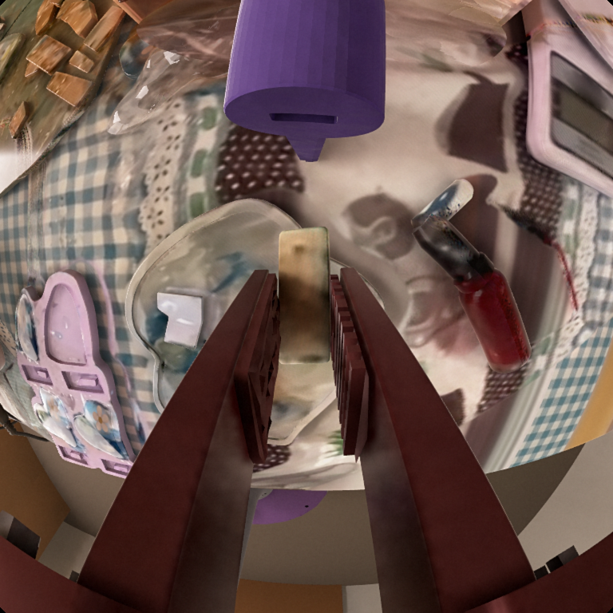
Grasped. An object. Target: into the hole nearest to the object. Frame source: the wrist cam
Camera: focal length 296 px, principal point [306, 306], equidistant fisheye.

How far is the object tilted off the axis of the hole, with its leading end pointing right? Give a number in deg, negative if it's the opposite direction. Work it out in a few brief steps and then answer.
Leading end at [304, 227]
30 mm back along its center line: [306, 336]
If it were straight, that would be at [297, 332]
The difference has a component of 8.6 px right
At about 3.52 px/mm, that's 8.6 / 3.52 = 2.4 mm
Its back end leans asin(2.4 / 30) = 5° that way, so its leading end points left
Final answer: -5
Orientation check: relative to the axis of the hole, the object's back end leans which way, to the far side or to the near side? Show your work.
If it were straight, the object would be seen about 92° from end-on
It's seen about 85° from end-on
Its back end leans 92 - 85 = 7° to the near side, so its leading end points to the far side
Final answer: near side
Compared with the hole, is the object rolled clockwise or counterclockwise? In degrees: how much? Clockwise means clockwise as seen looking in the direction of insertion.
counterclockwise, 8 deg
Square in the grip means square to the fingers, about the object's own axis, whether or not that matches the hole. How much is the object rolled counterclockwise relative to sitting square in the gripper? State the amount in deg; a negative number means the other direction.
9
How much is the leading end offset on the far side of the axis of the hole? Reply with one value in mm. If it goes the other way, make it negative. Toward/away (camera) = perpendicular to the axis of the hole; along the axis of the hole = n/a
9.0
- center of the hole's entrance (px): [303, 118]
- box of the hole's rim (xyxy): [268, 113, 338, 124]
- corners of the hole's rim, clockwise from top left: [268, 113], [338, 116], [336, 124], [272, 121]
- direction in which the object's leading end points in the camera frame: [-0.02, -0.98, -0.18]
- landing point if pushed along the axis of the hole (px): [311, 129]
